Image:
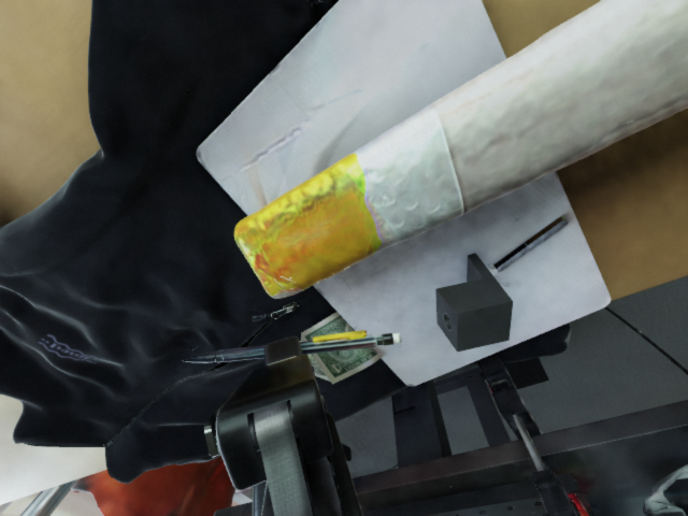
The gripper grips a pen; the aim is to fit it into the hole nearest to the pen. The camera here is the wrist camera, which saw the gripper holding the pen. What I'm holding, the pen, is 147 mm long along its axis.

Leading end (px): (400, 337)
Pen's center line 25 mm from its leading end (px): (362, 341)
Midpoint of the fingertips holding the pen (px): (283, 348)
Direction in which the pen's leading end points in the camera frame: [0.99, -0.12, -0.03]
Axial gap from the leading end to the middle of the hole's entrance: 31.5 mm
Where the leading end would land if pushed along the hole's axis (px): (447, 327)
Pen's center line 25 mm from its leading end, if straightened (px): (363, 346)

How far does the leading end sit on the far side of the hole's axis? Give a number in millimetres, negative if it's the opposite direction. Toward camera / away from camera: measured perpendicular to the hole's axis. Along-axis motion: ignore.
3.7

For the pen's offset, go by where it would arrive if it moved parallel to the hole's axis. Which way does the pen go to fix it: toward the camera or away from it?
Toward the camera, 3.7 mm.

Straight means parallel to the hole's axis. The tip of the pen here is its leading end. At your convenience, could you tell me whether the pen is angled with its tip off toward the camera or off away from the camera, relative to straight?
Toward

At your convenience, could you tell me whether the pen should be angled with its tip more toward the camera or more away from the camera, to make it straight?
Away

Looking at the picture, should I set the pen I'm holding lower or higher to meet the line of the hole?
higher

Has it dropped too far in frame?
Yes
